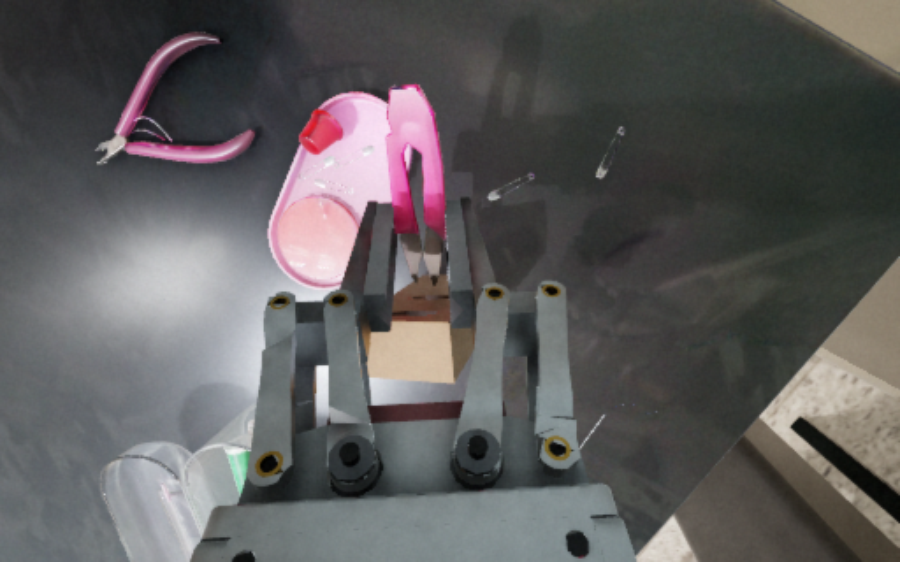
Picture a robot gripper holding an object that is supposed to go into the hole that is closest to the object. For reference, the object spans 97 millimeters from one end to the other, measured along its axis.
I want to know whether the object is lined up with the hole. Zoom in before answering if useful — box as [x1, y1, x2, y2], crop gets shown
[330, 190, 510, 370]
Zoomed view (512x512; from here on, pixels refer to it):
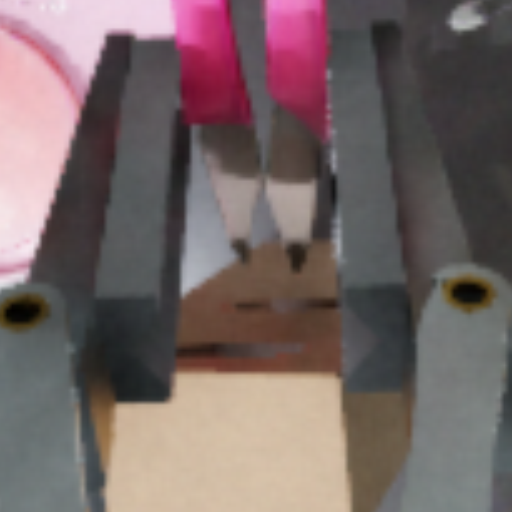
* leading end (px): (272, 274)
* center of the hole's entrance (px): (287, 305)
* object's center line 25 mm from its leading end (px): (261, 161)
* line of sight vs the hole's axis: 74°
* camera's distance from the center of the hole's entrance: 21.7 cm
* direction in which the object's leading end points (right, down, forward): [0.03, 0.77, 0.64]
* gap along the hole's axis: 5.5 mm
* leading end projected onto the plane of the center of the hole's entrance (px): (275, 303)
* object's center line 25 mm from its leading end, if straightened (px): (259, 138)
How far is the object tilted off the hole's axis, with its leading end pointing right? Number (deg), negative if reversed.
0
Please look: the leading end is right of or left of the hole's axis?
left
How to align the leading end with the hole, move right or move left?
right
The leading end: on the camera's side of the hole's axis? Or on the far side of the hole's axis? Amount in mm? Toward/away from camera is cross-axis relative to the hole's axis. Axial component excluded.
Hard to tell from this view: somewhere between 3.0 mm to the camera's side and 11.0 mm to the far side. I'd look again from closer, or from another side.
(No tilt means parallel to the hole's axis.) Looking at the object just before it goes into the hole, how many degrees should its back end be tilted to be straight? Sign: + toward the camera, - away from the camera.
-26°
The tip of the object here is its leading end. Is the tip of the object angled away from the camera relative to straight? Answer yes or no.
yes
